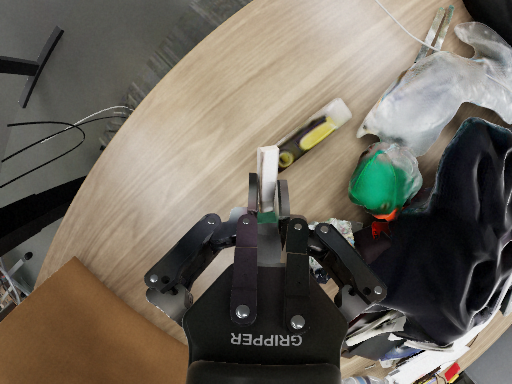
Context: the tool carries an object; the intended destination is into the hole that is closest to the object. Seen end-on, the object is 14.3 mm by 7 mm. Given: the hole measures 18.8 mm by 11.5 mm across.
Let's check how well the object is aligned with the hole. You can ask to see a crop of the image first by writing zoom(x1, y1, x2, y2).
zoom(210, 170, 310, 270)
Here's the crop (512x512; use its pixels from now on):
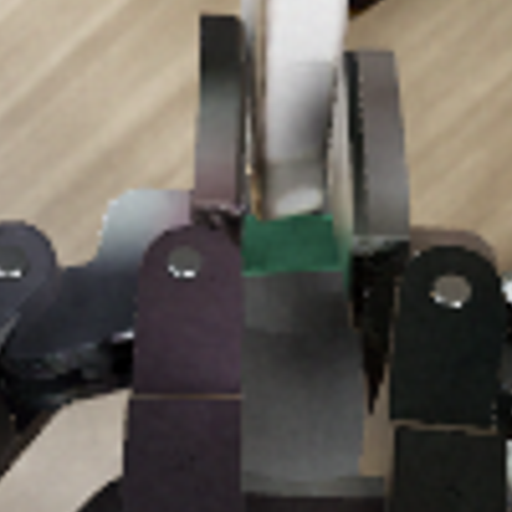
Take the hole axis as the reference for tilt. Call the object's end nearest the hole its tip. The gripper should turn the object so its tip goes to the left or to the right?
So the tip goes to the right.
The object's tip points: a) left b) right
a
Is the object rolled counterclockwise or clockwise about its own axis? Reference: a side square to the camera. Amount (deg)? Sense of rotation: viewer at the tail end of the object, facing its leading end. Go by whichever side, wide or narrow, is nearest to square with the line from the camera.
22° counterclockwise
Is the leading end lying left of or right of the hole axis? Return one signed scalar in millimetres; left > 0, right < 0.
2
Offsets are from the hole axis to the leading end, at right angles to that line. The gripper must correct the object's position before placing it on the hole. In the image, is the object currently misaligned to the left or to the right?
To the left
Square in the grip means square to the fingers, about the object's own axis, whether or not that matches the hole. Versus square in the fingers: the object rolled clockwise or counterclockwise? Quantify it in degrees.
21° counterclockwise
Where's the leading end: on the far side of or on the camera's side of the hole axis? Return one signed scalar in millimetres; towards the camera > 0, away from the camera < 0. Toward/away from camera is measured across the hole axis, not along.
0
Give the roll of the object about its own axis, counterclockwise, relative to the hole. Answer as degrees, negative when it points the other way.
18
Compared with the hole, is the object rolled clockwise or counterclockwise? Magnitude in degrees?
18° counterclockwise
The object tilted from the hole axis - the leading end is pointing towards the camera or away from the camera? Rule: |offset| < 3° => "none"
none
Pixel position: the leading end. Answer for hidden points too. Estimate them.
[286, 207]
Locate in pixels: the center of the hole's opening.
[295, 243]
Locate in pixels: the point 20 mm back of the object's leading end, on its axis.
[291, 111]
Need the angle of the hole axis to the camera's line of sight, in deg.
46
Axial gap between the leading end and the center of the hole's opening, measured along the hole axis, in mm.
8 mm
